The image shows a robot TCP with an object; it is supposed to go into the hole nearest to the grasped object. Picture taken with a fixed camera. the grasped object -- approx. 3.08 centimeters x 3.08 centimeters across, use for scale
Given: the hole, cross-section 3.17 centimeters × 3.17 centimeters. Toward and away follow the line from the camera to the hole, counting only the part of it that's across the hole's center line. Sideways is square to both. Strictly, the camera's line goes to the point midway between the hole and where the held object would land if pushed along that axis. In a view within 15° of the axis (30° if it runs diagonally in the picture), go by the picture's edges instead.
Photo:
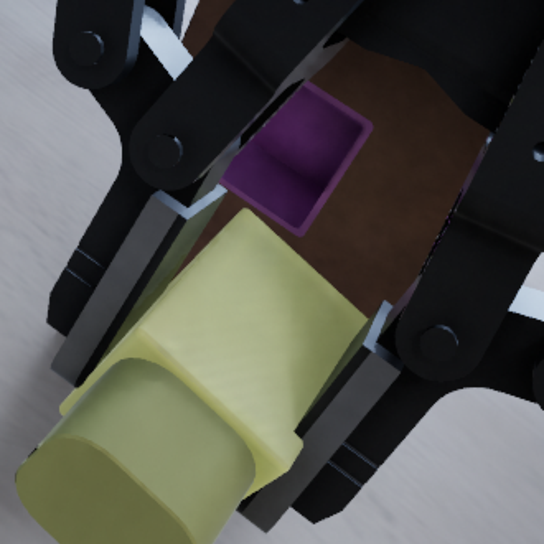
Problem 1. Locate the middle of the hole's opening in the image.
[266, 138]

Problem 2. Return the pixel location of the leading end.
[263, 308]

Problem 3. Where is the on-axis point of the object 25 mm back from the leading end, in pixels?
[198, 393]

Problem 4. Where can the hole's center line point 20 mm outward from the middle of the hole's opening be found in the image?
[221, 185]

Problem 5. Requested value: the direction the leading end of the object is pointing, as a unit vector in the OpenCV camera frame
[0.52, -0.52, 0.67]

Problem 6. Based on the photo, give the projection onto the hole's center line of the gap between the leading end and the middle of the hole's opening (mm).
37.3

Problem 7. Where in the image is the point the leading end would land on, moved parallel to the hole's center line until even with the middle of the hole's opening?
[341, 205]

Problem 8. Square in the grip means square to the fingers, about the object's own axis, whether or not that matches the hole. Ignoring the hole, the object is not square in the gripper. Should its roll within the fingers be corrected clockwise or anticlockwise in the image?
Anticlockwise

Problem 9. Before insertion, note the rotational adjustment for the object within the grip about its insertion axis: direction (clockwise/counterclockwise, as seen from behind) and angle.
Counterclockwise, 10°

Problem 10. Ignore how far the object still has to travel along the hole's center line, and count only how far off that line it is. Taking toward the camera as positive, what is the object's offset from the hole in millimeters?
-1.0 mm

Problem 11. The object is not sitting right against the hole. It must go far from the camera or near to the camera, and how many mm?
Near to the camera, by 1.0 mm.

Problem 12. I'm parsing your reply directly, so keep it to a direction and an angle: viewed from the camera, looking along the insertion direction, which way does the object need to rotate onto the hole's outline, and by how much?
counterclockwise 11°

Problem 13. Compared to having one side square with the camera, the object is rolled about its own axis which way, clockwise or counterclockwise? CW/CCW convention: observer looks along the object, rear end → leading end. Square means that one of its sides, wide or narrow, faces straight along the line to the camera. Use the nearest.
clockwise
